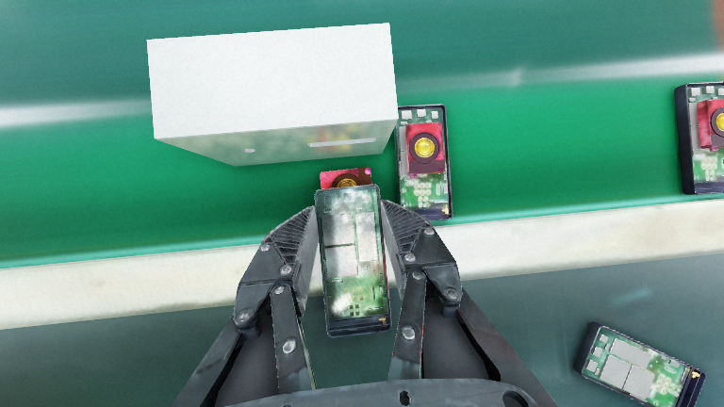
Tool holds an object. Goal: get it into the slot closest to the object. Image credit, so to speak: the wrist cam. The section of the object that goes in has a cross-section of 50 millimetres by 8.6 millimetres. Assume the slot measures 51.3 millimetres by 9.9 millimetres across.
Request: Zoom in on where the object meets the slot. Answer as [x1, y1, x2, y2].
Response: [210, 110, 480, 380]
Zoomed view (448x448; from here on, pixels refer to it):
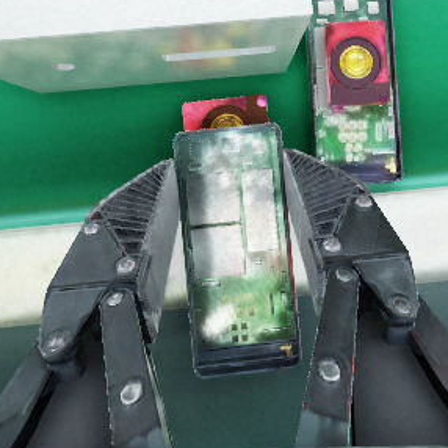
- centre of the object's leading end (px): (226, 127)
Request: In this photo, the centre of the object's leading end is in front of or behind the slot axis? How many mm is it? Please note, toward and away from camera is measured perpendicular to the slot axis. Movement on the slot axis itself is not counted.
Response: Can't tell exactly from this view: somewhere between 4 mm in front and 6 mm behind. I'd look again from closer, or from another side.
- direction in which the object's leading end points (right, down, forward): [-0.10, -0.99, 0.00]
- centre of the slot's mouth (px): (219, 53)
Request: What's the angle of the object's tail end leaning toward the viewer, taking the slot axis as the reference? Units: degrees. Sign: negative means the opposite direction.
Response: -1
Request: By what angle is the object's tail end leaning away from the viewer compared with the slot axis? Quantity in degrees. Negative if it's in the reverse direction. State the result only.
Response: 1
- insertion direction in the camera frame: [-0.09, -1.00, 0.02]
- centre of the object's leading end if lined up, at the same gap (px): (226, 127)
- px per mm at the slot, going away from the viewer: 0.7
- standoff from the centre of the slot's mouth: 34 mm
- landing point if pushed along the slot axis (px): (220, 56)
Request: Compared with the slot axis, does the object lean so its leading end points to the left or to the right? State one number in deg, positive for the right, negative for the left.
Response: -1
